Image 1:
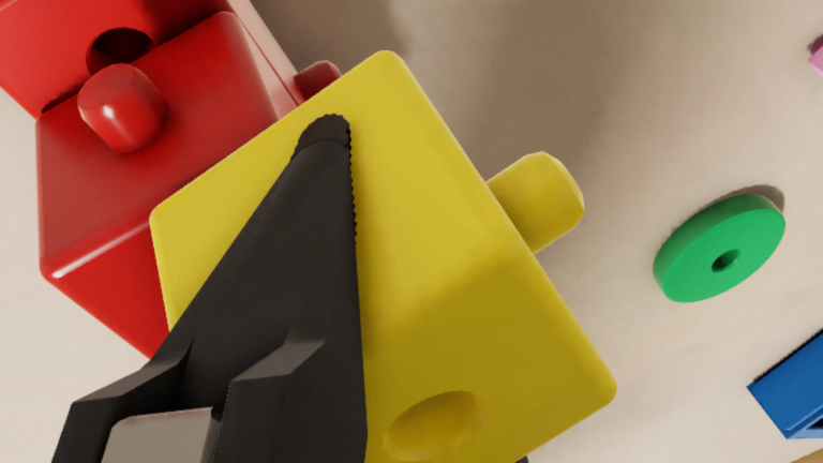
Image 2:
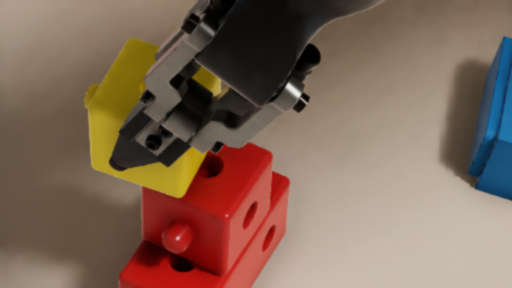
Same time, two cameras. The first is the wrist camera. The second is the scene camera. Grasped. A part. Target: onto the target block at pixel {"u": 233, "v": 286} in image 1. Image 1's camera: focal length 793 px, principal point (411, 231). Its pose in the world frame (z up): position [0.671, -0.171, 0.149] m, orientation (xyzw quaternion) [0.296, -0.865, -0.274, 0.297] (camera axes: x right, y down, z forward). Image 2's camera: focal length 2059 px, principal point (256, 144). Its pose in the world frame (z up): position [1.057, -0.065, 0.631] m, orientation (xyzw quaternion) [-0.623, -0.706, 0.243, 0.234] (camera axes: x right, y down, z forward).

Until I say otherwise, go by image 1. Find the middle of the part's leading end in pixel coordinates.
(338, 207)

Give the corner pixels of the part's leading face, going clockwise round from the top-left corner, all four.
(140, 208), (385, 36), (499, 207), (302, 337)

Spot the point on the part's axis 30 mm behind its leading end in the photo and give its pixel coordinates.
(418, 388)

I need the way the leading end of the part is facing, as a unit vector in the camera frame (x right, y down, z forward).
[-0.34, -0.65, 0.68]

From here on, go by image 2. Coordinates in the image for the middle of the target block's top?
(207, 163)

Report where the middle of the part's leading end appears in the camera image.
(156, 149)

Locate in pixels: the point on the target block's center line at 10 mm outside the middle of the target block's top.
(208, 145)

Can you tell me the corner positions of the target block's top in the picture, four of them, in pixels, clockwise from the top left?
(188, 113), (273, 148), (227, 216), (141, 179)

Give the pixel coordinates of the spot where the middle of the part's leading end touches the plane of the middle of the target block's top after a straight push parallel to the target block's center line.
(156, 152)

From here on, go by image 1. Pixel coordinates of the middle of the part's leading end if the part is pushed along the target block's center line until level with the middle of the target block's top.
(334, 199)

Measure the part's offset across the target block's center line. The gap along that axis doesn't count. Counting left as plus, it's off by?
-16 mm

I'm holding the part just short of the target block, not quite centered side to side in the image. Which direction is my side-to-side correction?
Leftward.

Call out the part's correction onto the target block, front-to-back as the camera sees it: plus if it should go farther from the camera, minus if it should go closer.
+9 mm

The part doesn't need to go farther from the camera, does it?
Yes, it does.

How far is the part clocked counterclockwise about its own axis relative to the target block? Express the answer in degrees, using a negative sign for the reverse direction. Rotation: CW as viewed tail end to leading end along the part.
+5

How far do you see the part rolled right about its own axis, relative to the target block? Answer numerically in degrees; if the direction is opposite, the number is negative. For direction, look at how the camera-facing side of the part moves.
-5

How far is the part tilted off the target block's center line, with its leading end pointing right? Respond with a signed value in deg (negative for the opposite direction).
0
